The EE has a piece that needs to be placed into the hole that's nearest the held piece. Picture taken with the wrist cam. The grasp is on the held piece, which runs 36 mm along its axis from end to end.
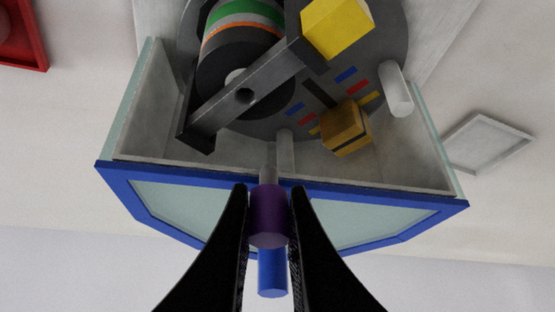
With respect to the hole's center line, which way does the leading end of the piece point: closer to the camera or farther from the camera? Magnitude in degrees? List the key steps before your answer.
If it were straight, the piece would be seen about 53° from end-on
It's seen about 54° from end-on
Its tail end leans 54 - 53 = 1° farther from the camera, so its leading end points closer to the camera
Final answer: 1 degree closer
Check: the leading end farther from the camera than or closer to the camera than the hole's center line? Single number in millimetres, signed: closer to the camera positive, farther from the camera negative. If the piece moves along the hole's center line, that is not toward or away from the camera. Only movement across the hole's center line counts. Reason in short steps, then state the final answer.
Leading end at (268,167), hole at (245,96)
Gap along the axis ≈ 36.7 mm
Pushed straight in, it lands at (268,111)
Its miss has a component of 14.3 px farther from the camera
Scale that way ≈ 1.45 px/mm
Offset = 14.3 / 1.45 = 9.9 mm
Final answer: -9.9
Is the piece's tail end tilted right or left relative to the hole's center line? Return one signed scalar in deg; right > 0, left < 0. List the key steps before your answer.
Leading end at (268,167)
30 mm back along its center line: (268,227)
If it were straight, that would be at (268,226)
The difference has a component of 0.4 px left
At about 2.47 px/mm, that's 0.4 / 2.47 = 0.2 mm
Its tail end leans asin(0.2 / 30) = 0° that way
Final answer: 0
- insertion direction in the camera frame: [-0.02, -0.78, 0.63]
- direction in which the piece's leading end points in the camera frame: [-0.01, -0.79, 0.61]
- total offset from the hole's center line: 15.6 mm
